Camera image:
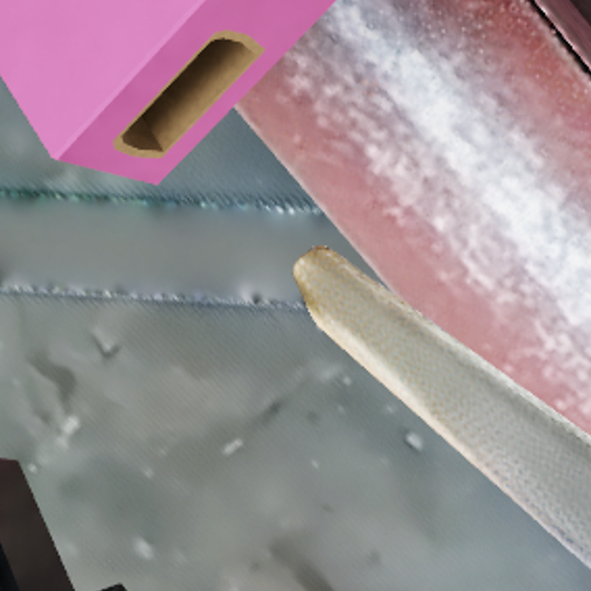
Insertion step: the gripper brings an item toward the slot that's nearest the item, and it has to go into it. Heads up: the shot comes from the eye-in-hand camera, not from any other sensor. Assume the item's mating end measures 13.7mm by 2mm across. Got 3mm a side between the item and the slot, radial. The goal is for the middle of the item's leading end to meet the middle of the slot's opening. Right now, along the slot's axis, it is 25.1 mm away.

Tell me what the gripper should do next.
Swing the item's rear end 16° left, pivoting on its leading end. Turn it 22° clockwise, as seen from its rear end. Then guide it straight in.
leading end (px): (297, 258)
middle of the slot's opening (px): (188, 96)
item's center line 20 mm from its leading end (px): (417, 358)
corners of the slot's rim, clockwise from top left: (218, 33), (260, 51), (160, 155), (114, 142)
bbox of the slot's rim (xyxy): [114, 33, 260, 155]
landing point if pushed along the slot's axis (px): (195, 103)
